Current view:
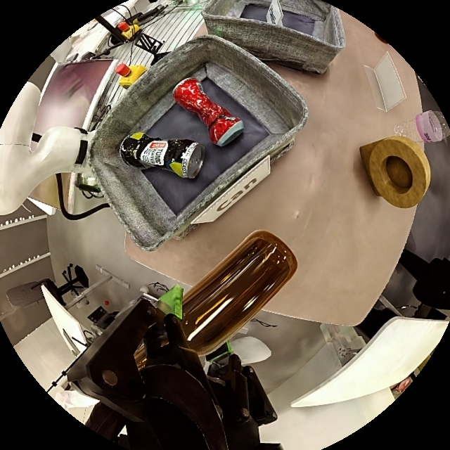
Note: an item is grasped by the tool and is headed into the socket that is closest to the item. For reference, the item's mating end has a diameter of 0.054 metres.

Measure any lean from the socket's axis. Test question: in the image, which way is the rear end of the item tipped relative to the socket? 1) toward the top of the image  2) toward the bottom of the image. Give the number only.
2
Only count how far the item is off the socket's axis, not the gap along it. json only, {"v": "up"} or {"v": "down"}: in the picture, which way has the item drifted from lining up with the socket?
{"v": "up"}
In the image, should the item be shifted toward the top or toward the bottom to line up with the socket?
Toward the bottom
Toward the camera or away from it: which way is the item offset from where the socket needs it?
Away
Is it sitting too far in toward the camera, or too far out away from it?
Too far out away from it
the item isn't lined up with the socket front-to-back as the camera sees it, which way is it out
back, away from the camera
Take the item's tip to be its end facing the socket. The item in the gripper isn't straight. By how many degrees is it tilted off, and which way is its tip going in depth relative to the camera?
8.2°, tip away from the camera
